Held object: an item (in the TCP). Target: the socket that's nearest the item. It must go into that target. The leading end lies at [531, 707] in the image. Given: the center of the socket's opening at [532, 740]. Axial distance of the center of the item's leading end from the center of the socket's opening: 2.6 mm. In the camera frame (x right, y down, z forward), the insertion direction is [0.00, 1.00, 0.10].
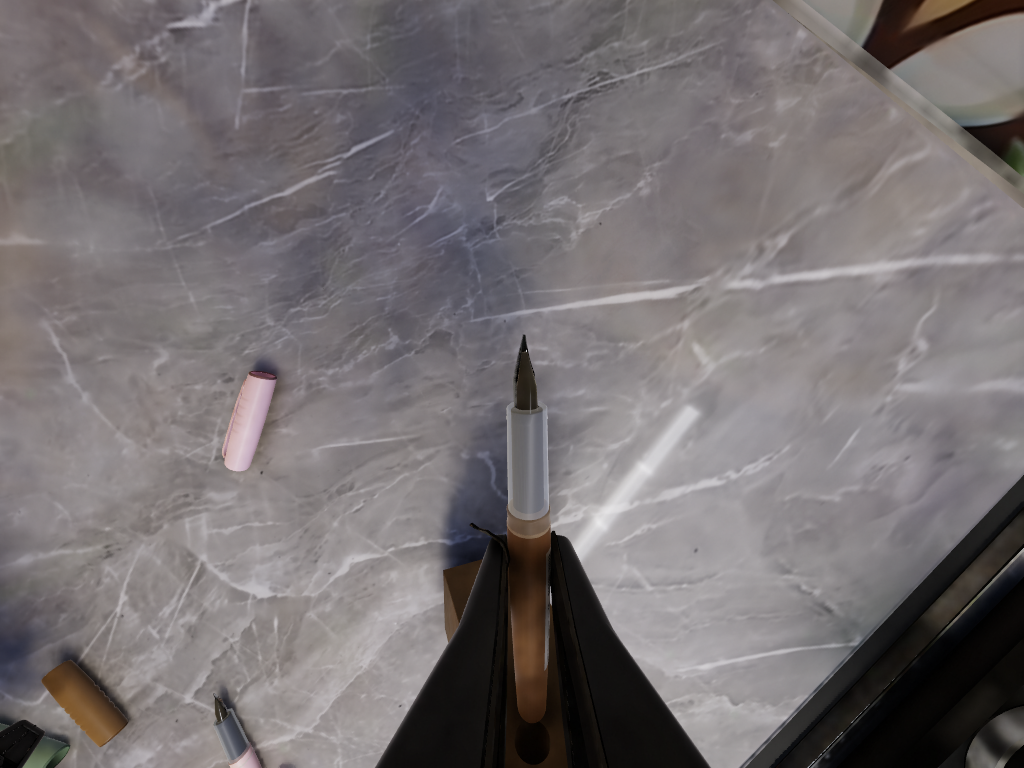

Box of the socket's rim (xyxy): [514, 719, 550, 764]
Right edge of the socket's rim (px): [550, 742]
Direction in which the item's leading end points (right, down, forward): [0.03, 0.96, 0.28]
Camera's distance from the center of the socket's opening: 15.0 cm
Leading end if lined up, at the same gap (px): [532, 733]
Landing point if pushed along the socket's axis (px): [531, 714]

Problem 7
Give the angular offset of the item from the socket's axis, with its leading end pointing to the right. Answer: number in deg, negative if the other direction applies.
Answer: +1

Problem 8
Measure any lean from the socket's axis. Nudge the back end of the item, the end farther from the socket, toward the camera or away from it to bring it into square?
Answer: Away from it

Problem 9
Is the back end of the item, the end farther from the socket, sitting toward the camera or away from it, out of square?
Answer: Toward the camera

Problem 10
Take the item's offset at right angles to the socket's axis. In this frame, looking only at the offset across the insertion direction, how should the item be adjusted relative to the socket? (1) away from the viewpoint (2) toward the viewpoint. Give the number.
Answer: 2
